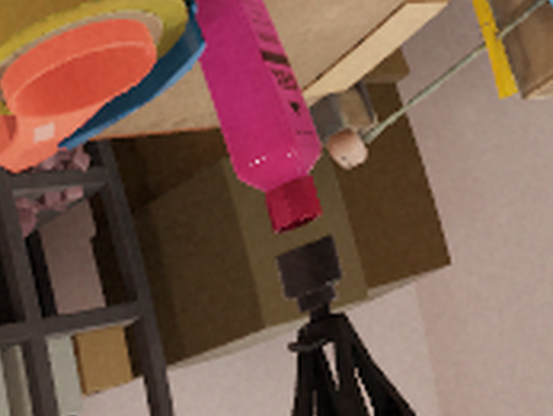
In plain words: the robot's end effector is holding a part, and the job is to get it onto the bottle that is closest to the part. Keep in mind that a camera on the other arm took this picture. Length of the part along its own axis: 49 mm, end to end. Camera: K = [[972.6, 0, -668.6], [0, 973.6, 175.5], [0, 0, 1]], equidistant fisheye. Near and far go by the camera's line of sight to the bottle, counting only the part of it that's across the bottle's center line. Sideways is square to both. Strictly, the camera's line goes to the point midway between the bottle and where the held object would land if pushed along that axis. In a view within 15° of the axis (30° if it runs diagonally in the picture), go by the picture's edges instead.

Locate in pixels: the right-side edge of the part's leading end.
[333, 234]
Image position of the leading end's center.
[303, 245]
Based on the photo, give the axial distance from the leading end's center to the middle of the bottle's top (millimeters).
11 mm
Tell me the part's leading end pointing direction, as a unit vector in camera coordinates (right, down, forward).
[-0.12, -0.94, 0.32]
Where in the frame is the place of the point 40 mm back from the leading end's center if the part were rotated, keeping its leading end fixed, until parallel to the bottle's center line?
[322, 324]
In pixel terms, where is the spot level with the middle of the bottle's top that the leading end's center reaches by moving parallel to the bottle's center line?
[297, 223]
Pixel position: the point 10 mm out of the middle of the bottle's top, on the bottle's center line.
[303, 243]
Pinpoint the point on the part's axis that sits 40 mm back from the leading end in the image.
[322, 325]
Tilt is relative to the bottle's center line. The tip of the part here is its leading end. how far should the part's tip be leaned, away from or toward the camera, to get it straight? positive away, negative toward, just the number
+5°
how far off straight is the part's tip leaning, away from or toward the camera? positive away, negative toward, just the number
-5°
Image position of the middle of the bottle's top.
[298, 223]
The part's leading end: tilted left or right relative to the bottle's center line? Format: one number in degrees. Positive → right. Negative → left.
0
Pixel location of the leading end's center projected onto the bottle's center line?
[304, 245]
